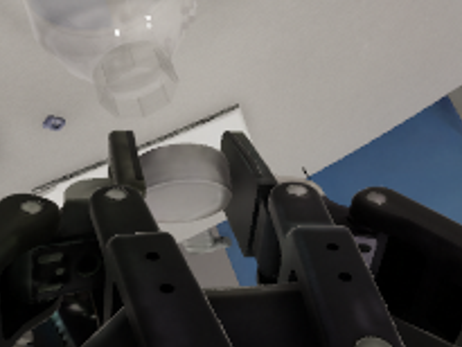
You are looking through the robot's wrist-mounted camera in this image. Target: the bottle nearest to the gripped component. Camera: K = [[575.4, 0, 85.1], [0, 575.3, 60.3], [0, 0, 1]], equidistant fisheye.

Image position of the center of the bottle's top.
(139, 92)

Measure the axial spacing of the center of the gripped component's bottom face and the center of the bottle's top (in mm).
19.3

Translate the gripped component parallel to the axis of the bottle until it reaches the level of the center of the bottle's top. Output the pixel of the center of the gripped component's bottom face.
(161, 117)

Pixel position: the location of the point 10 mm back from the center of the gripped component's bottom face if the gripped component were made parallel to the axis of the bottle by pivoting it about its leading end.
(187, 195)

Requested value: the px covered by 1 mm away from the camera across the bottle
2.2

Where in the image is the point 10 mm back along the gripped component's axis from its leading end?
(180, 198)

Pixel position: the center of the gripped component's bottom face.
(177, 167)

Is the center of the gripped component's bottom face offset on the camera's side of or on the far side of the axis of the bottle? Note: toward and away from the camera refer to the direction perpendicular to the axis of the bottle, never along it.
Far side

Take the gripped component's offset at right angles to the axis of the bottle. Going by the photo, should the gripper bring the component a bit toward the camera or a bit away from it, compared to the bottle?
A bit toward the camera, 14.8 mm.

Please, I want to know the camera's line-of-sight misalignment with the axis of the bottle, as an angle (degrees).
49

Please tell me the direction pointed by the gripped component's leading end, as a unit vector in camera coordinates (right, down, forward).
[0.00, -0.77, 0.64]

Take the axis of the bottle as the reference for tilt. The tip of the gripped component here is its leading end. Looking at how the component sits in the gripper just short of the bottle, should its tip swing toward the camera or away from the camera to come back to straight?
Its tip should swing 4° away from the camera.

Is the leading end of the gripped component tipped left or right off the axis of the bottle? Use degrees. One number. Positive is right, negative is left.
11

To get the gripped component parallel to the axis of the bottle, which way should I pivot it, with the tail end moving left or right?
Right
